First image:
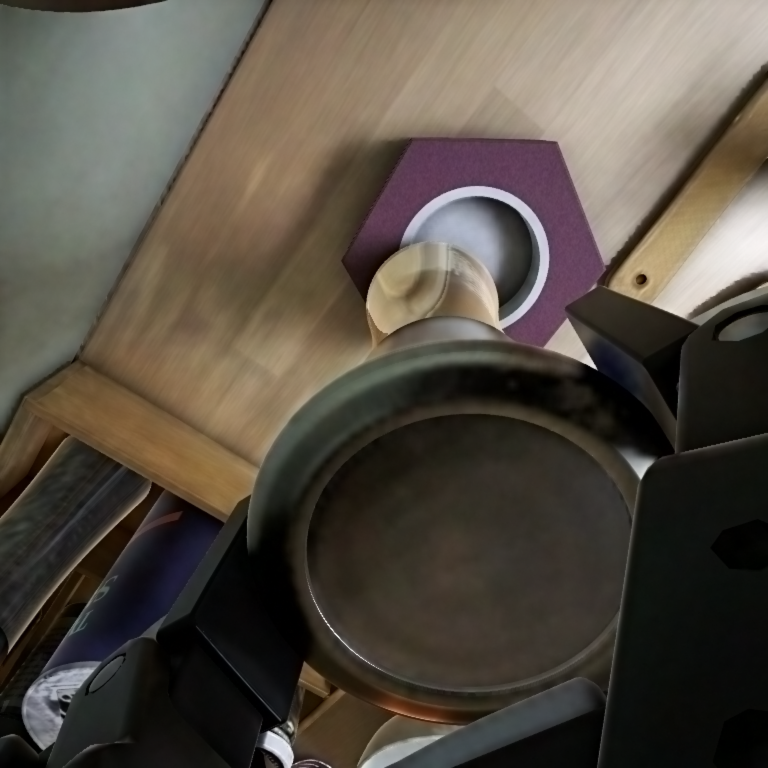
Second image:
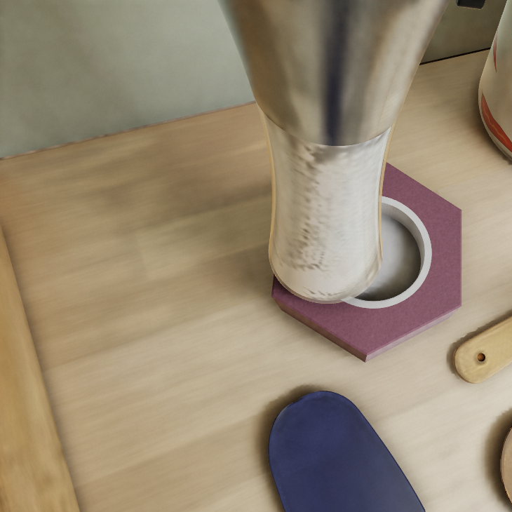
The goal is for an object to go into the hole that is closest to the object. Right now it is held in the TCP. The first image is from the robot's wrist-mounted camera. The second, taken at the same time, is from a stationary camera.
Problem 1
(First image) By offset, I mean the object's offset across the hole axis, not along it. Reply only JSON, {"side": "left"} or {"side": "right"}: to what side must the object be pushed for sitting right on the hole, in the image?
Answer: {"side": "right"}
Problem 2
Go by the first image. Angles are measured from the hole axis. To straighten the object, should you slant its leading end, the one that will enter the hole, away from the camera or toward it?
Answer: toward
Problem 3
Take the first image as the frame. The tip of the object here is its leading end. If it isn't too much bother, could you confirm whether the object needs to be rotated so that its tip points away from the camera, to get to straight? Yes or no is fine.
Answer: No
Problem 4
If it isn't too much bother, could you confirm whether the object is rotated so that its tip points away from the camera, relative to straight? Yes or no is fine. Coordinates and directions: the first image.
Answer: Yes
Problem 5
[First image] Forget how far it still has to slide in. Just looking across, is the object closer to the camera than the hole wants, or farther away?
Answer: farther away
